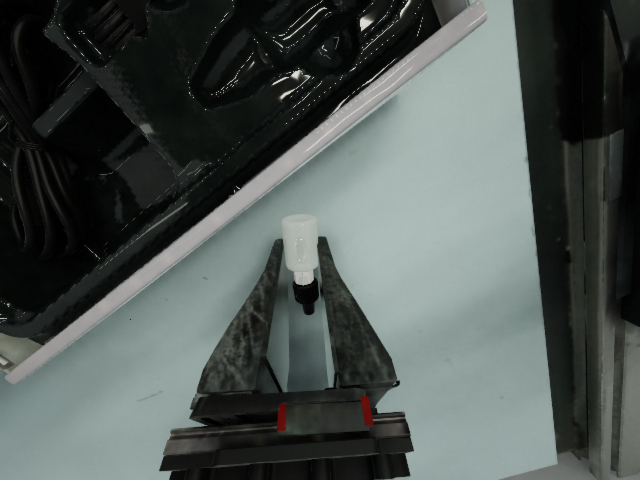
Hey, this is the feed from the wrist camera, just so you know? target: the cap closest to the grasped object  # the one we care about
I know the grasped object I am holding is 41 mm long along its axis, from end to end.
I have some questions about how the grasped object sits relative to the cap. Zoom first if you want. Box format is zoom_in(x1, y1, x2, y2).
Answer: zoom_in(250, 210, 350, 310)
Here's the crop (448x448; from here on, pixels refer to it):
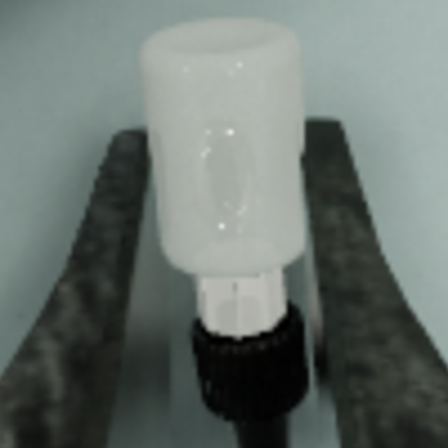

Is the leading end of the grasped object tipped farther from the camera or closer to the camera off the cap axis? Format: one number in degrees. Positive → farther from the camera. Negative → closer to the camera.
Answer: 4

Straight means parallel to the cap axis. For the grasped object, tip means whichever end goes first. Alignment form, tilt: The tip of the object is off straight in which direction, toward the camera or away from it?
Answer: The tip is off straight by 4° away from the camera.

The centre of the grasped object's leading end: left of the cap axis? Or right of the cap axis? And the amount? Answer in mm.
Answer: 0.4 mm left

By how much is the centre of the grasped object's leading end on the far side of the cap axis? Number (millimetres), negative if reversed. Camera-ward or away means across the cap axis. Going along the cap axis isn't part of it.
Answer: 0.1

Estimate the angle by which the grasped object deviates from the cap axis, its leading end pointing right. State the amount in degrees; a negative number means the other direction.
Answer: -3

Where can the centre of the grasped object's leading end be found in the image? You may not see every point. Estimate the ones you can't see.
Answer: [242, 313]

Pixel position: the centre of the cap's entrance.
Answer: [245, 319]

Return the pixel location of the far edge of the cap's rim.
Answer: [242, 297]

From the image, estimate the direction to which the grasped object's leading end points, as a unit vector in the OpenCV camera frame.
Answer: [0.05, 0.93, 0.37]

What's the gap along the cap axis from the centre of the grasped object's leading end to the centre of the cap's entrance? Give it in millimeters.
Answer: 1.0 mm

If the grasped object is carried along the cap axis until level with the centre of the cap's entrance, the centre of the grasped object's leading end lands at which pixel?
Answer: [243, 319]

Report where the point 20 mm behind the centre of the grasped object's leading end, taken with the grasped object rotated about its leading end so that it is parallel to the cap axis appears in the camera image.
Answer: [223, 182]

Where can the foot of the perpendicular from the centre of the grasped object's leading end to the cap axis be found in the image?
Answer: [245, 313]

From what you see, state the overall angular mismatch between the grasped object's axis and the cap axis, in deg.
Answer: 5
